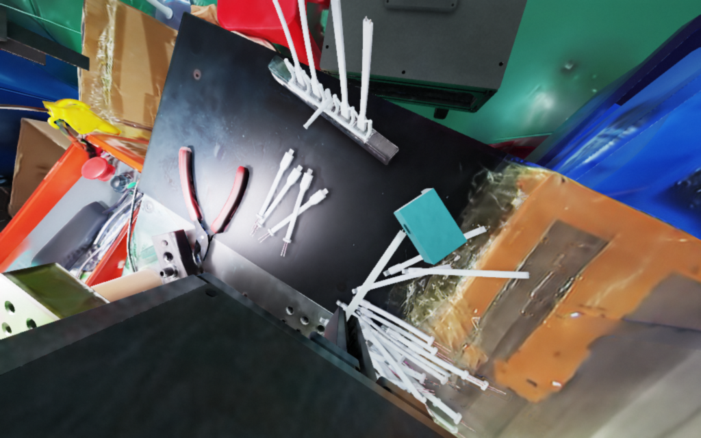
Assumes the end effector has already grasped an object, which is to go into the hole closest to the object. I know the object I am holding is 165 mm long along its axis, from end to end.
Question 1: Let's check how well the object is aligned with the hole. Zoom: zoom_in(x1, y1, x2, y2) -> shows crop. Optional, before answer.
zoom_in(340, 190, 440, 290)
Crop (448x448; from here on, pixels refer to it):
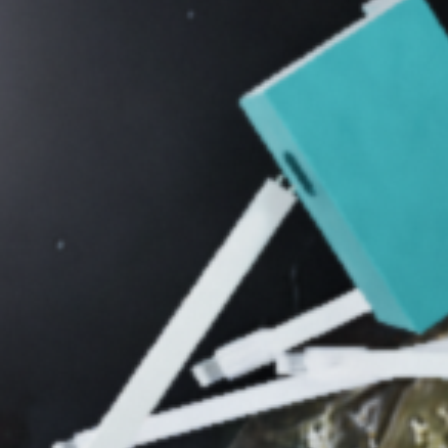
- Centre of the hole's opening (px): (299, 174)
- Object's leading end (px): (288, 179)
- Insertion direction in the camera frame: [0.84, -0.53, 0.12]

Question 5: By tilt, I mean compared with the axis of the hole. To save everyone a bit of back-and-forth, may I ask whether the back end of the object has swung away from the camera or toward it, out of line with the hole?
Away

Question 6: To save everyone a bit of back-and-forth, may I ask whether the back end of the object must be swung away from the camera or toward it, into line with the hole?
Toward

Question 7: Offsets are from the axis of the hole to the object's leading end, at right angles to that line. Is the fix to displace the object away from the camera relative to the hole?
Yes

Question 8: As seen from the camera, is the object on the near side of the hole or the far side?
near

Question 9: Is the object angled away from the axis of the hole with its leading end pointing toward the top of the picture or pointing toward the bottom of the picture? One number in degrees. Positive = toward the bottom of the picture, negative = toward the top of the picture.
-22

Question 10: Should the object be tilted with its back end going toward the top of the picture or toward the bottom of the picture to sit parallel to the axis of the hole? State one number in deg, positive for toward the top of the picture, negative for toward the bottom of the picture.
22
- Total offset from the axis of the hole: 4.6 mm
